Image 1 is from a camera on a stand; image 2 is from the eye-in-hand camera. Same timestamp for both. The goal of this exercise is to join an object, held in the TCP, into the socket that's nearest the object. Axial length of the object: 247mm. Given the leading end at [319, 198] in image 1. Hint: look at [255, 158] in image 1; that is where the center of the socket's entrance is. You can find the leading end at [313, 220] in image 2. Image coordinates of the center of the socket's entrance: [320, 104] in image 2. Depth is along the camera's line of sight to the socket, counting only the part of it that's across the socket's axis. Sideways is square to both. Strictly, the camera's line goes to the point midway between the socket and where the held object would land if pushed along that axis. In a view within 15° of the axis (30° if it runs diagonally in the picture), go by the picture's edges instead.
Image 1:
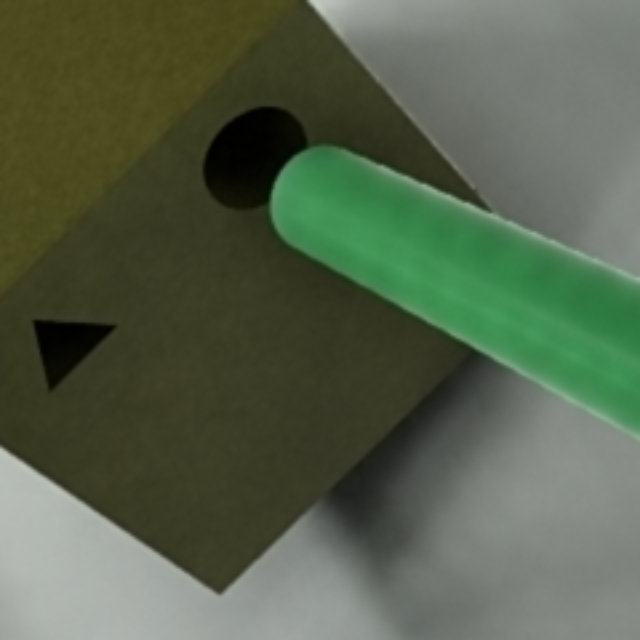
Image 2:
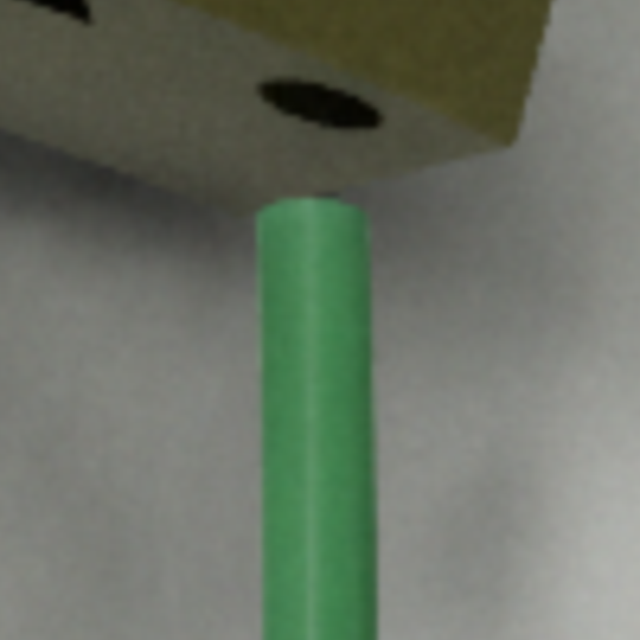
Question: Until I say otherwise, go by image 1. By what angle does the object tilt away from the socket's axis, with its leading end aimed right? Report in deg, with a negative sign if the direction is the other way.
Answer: -10

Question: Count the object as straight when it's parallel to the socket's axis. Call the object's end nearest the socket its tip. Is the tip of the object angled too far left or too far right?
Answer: Too far left

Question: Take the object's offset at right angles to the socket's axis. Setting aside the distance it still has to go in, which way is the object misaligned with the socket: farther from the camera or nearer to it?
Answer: Nearer

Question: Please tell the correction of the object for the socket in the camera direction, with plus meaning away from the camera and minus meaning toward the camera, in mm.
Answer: +1.2 mm

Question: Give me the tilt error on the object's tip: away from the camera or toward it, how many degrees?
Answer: Away from the camera, 13°

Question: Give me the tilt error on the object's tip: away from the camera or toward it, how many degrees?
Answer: Away from the camera, 13°

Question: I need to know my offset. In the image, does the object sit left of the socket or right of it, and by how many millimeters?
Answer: Right of it, 1.3 mm

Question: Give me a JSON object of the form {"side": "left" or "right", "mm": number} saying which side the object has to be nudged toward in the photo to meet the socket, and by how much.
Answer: {"side": "left", "mm": 1.3}

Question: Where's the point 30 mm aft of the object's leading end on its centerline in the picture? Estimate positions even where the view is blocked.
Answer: [566, 323]

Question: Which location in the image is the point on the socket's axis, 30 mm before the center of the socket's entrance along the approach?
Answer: [470, 380]

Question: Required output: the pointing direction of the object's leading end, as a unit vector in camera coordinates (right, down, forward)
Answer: [-0.41, -0.25, 0.87]

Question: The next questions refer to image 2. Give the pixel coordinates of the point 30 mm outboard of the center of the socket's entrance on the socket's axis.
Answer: [216, 476]

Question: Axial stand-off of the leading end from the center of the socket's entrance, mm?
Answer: 9.2 mm

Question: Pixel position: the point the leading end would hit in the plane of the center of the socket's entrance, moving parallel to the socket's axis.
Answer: [344, 109]

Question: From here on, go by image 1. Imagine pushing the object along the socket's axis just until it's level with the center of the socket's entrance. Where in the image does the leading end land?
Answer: [260, 138]
